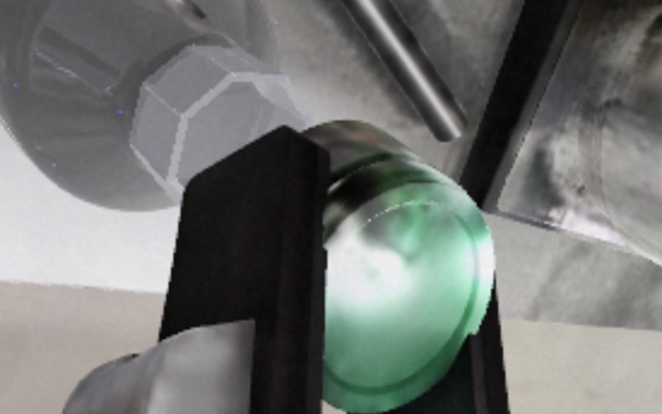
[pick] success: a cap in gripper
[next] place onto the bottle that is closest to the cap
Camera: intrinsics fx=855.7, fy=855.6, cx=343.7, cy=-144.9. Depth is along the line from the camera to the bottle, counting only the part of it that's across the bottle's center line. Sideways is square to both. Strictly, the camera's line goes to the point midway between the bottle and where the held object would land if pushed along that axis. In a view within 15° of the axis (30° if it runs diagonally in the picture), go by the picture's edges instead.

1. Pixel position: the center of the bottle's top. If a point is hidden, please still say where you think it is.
[243, 149]
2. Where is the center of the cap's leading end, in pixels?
[326, 223]
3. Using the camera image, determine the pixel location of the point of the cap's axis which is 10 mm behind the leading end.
[360, 257]
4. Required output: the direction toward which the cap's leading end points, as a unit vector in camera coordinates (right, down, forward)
[-0.47, -0.09, 0.88]
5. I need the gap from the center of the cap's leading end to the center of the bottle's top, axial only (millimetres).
14.2
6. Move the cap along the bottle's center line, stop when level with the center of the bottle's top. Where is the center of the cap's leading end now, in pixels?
[278, 184]
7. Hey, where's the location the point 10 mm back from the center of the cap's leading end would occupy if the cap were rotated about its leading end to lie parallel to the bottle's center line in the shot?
[366, 255]
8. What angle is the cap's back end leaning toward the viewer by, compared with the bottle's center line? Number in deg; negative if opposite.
3.6
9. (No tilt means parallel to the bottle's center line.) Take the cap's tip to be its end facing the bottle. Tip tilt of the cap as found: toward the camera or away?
As found, the tip is tilted 3.6° away from the camera.
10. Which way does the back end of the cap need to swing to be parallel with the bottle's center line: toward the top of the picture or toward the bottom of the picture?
up
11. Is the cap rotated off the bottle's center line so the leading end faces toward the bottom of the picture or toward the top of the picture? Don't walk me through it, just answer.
up
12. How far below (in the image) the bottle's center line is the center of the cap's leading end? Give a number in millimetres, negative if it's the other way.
0.7
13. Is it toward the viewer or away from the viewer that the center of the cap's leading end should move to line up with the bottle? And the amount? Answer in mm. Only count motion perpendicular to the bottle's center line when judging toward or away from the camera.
9.4 mm toward
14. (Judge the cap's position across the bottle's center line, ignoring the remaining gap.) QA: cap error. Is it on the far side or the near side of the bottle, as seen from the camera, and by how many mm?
Far side, 9.4 mm
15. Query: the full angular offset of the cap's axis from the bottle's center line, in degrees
5.3
